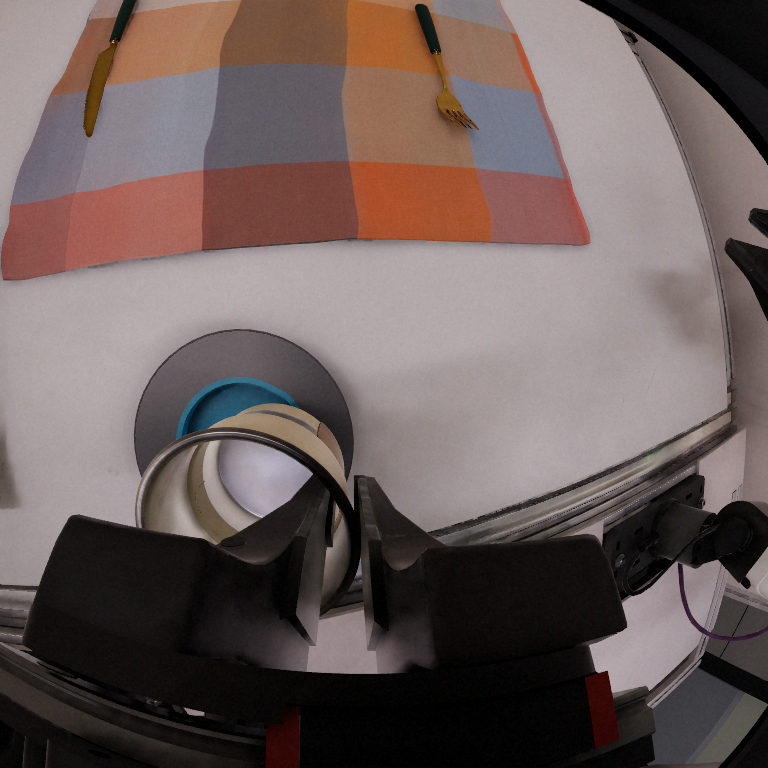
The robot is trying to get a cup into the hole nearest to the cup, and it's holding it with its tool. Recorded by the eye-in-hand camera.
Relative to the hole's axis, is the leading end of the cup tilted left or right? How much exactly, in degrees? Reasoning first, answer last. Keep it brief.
Leading end at [277, 465]
50 mm back along its center line: [258, 506]
If it were straight, that would be at [278, 493]
The difference has a component of 21.7 px left
At about 2.49 px/mm, that's 21.7 / 2.49 = 8.7 mm
Its rear end leans asin(8.7 / 50) = 10° that way, so its leading end points right
Final answer: Right, 10°
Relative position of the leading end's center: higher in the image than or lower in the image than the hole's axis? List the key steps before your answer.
Leading end at [277, 465], hole at [241, 445]
Gap along the axis ≈ 14.1 mm
Pushed straight in, it lands at [277, 460]
Its miss has a component of 15.4 px down in the image
Scale that way ≈ 1.77 px/mm
Offset = 15.4 / 1.77 = 8.7 mm
Final answer: Lower
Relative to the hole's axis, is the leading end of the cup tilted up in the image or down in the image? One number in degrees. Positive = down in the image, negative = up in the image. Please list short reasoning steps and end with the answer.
Leading end at [277, 465]
50 mm back along its center line: [258, 506]
If it were straight, that would be at [278, 493]
The difference has a component of 13.6 px down in the image
At about 2.38 px/mm, that's 13.6 / 2.38 = 5.7 mm
Its rear end leans asin(5.7 / 50) = 7° that way, so its leading end points up in the image
Final answer: -7
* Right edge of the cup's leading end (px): [339, 467]
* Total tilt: 12°
